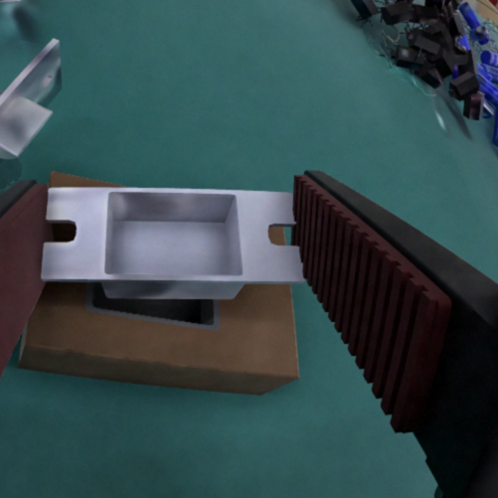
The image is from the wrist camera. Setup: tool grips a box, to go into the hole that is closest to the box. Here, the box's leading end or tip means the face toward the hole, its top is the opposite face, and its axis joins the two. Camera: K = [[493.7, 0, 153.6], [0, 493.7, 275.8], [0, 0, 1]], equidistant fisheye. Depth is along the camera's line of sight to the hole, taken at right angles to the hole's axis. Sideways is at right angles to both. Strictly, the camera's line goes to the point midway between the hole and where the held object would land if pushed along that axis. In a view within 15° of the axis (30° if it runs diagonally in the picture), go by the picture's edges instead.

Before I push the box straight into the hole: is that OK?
Not yet. Swing the box's top 13° right and 13° to the far side, pivoting on its leading end. Roll it 2° clockwise, as seen from its top. Then guide it straight in.
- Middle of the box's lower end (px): (169, 258)
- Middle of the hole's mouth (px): (156, 275)
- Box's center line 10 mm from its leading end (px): (172, 241)
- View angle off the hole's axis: 33°
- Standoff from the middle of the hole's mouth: 11 mm
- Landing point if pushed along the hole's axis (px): (155, 276)
